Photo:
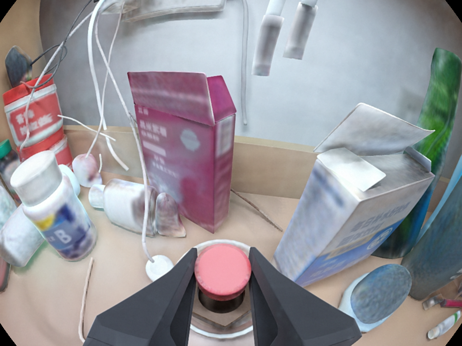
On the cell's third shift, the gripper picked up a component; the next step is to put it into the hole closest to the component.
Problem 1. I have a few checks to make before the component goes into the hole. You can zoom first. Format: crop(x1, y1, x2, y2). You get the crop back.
crop(170, 226, 290, 346)
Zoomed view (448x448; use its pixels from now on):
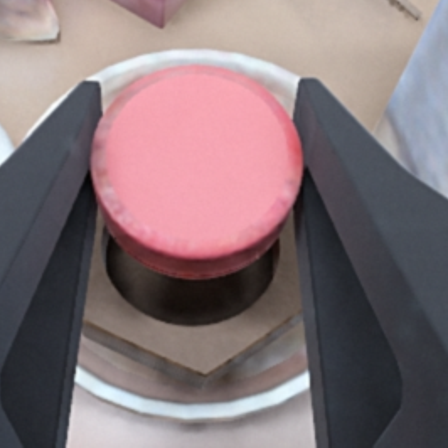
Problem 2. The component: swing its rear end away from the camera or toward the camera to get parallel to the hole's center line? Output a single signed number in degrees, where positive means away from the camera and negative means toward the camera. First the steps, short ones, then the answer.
Bottom at (194, 187)
10 mm back along its center line: (196, 170)
If it were straight, that would be at (196, 164)
The difference has a component of 5.6 px toward the camera
At about 5.73 px/mm, that's 5.6 / 5.73 = 1.0 mm
Its rear end leans asin(1.0 / 10) = 6° that way, so its bottom points away from the camera
Final answer: 6
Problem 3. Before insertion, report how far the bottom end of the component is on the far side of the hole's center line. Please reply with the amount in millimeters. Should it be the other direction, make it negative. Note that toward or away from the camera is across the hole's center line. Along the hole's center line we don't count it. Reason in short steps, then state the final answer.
Bottom at (194, 187), hole at (190, 243)
Gap along the axis ≈ 27.7 mm
Pushed straight in, it lands at (191, 236)
Its miss has a component of 7.3 px away from the camera
Scale that way ≈ 4.54 px/mm
Offset = 7.3 / 4.54 = 1.6 mm
Final answer: 1.6
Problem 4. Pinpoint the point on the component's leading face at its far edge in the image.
(200, 101)
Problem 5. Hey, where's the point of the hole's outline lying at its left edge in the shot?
(101, 235)
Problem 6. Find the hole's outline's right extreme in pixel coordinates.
(280, 247)
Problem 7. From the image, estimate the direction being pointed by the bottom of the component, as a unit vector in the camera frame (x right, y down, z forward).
[-0.06, 0.73, 0.68]
